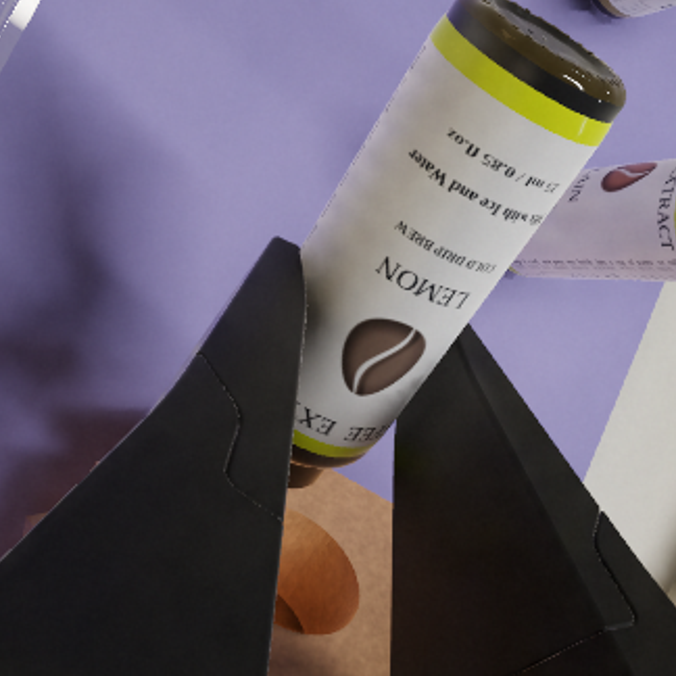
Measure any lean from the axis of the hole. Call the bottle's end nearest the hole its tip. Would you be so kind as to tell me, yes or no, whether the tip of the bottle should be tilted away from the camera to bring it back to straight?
No
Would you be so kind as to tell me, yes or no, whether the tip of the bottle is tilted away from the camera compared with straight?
Yes
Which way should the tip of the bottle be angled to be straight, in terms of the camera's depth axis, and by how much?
Toward the camera, 5°
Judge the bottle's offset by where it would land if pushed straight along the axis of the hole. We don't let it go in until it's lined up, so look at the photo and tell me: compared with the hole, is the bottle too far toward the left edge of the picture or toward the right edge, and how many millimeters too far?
Toward the left edge, 12 mm
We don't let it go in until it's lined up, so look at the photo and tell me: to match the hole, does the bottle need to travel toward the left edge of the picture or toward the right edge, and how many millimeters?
Toward the right edge, 12 mm
